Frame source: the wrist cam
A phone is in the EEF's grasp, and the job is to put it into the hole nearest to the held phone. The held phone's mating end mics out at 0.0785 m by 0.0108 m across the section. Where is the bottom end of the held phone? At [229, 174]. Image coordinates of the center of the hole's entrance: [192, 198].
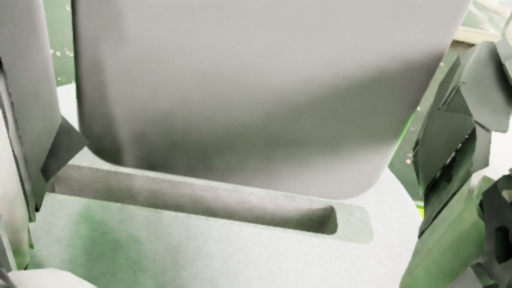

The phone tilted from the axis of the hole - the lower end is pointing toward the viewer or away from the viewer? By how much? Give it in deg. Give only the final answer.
away, 5.2 deg
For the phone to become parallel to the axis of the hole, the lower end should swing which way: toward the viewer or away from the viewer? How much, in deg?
toward, 5.2 deg
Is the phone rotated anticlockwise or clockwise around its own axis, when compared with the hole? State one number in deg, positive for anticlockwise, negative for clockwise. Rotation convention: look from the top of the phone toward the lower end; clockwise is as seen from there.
1.0
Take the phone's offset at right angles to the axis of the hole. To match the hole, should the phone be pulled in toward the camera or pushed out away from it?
Pulled in
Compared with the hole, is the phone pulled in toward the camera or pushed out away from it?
Pushed out
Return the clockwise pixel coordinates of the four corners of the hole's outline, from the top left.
[49, 160], [335, 205], [339, 236], [31, 190]
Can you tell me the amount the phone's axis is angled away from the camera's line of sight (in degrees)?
45.3 deg
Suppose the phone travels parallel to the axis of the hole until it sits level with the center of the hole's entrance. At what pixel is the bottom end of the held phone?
[226, 188]
